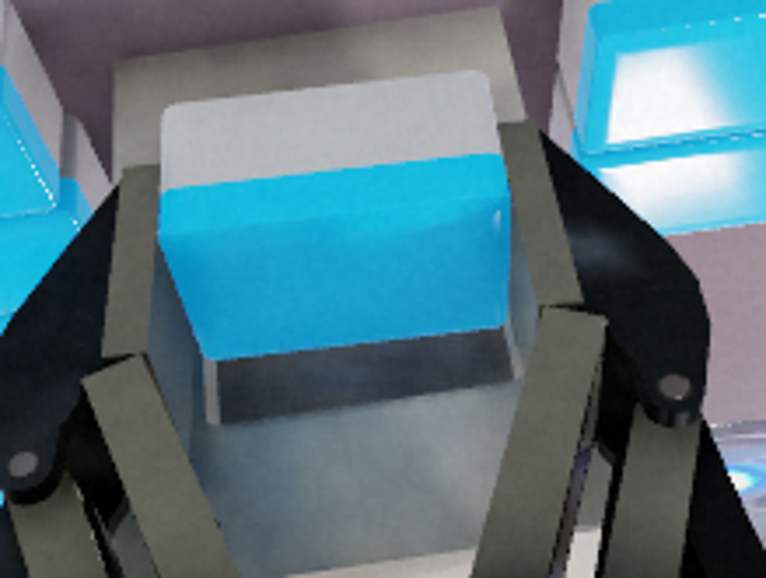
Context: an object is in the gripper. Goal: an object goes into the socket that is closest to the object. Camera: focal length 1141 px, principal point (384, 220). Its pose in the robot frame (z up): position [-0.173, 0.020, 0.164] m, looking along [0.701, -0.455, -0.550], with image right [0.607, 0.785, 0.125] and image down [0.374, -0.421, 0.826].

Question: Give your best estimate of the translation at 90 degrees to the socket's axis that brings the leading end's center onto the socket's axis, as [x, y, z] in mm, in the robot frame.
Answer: [-0.1, -0.2, 8.0]
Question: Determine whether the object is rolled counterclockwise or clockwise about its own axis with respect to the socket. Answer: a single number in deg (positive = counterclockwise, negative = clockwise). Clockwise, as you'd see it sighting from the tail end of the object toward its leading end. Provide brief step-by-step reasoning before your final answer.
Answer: Across its leading end, its midline runs from (206, 298) to (495, 265)
Matched to the socket, that would run from (206, 302) to (494, 261)
So it's rolled about 2° clockwise
Answer: -2
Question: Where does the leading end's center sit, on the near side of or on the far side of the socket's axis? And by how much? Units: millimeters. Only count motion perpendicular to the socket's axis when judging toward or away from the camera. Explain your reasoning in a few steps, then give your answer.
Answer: Leading end at (350, 281), socket at (355, 328)
Gap along the axis ≈ 2.3 mm
Pushed straight in, it lands at (351, 288)
Its miss has a component of 39.8 px to the far side
Scale that way ≈ 5.02 px/mm
Offset = 39.8 / 5.02 = 7.9 mm
Answer: Far side, 7.9 mm
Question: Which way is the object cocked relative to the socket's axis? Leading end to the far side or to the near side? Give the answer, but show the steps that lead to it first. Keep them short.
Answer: Leading end at (350, 281)
30 mm back along its center line: (332, 173)
If it were straight, that would be at (331, 183)
The difference has a component of 9.5 px to the far side
At about 5.31 px/mm, that's 9.5 / 5.31 = 1.8 mm
Its tail end leans asin(1.8 / 30) = 3° that way, so its leading end points to the near side
Answer: Near side
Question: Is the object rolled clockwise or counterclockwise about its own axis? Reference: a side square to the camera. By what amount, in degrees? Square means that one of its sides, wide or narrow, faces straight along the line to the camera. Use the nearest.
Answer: Clockwise, 4°
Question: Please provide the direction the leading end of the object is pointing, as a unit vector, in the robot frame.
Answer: [0.82, -0.56, 0.06]
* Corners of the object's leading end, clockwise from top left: (206, 236), (484, 205), (506, 330), (205, 364)
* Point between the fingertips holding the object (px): (337, 192)
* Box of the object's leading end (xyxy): [205, 205, 506, 364]
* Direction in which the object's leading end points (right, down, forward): [0.07, 0.60, 0.80]
